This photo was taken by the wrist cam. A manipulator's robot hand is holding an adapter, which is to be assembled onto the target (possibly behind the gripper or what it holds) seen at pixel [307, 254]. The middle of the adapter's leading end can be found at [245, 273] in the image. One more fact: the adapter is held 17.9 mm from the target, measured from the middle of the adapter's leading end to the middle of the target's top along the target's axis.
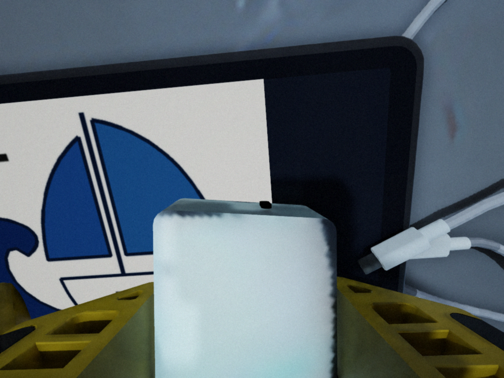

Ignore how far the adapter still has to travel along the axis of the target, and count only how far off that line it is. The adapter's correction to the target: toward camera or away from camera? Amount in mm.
Away from camera, 7 mm.
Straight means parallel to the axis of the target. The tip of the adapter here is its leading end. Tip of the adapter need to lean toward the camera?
Yes
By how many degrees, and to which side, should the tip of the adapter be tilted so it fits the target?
6° to the right
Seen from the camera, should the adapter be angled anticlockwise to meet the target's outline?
Yes
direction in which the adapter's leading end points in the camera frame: [-0.07, -0.10, 0.99]
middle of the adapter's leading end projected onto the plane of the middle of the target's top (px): [246, 248]
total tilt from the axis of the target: 13°
